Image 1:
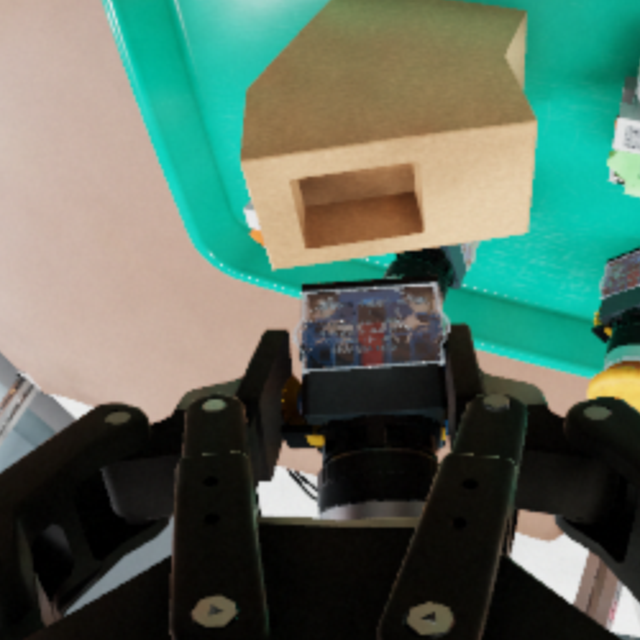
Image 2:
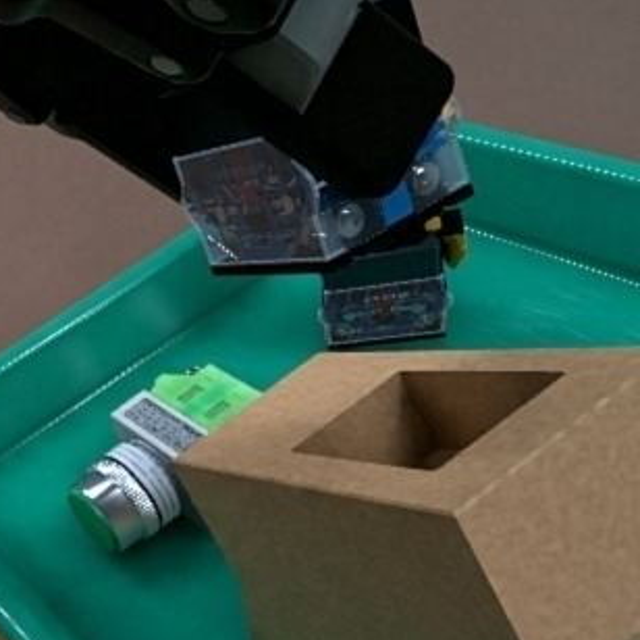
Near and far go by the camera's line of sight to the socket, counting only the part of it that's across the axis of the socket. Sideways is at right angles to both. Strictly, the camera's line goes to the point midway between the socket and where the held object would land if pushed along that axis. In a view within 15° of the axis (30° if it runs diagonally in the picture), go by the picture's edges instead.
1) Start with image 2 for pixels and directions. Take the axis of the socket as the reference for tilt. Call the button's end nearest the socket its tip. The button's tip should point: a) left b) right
b
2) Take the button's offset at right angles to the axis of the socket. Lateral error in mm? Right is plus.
1 mm
